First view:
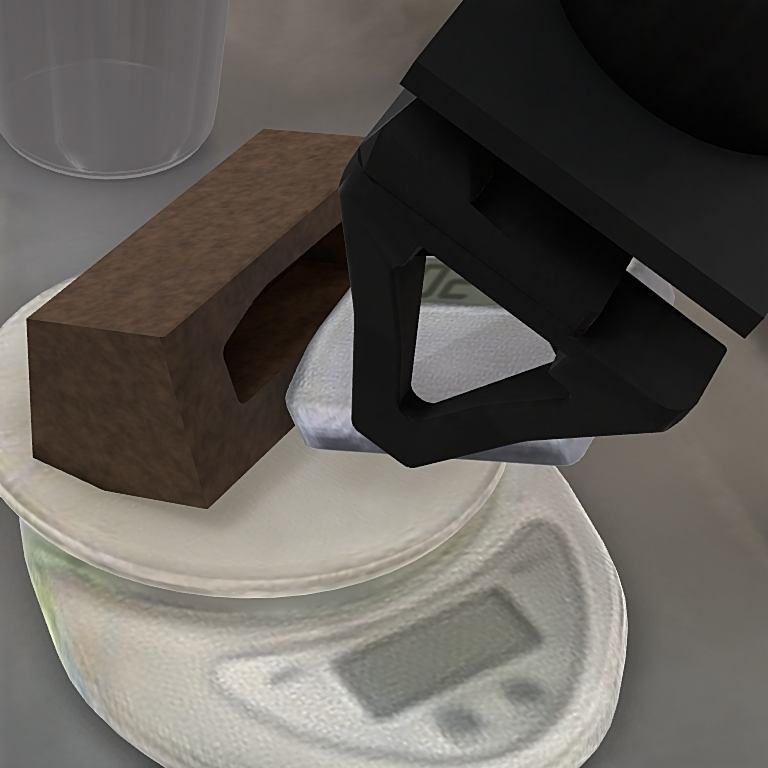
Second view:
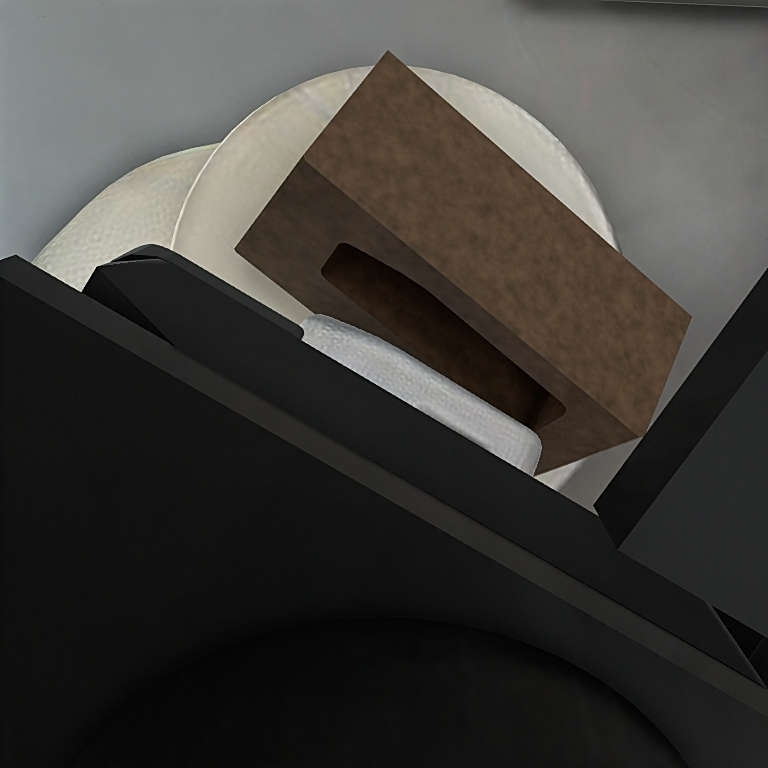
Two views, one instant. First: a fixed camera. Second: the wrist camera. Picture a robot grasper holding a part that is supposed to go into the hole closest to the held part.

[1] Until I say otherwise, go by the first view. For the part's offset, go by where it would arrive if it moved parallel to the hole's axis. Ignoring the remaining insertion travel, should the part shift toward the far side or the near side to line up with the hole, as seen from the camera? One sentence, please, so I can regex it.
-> It should shift toward the near side.
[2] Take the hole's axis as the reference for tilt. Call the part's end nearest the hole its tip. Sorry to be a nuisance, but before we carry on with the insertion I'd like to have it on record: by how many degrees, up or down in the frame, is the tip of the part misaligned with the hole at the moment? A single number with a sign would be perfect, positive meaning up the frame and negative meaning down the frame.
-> -4°
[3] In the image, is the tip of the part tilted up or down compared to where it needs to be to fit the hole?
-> down
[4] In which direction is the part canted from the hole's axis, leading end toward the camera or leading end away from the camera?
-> toward
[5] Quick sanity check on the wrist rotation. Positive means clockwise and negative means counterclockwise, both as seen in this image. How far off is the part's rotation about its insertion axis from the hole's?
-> -7°
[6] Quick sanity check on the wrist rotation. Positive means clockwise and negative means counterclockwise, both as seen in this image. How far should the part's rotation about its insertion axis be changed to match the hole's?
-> 7°
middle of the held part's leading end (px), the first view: (345, 335)
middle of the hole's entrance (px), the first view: (306, 298)
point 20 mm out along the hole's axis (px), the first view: (392, 309)
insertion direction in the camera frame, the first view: [-0.83, -0.12, 0.54]
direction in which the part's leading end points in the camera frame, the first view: [-0.86, -0.05, 0.50]
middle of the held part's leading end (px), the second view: (422, 384)
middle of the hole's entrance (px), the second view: (444, 341)
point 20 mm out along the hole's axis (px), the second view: (398, 420)
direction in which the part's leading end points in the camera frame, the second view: [0.37, -0.77, 0.51]
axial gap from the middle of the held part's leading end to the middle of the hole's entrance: 4.8 mm
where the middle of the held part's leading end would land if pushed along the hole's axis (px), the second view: (433, 367)
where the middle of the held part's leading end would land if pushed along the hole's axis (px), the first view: (325, 332)
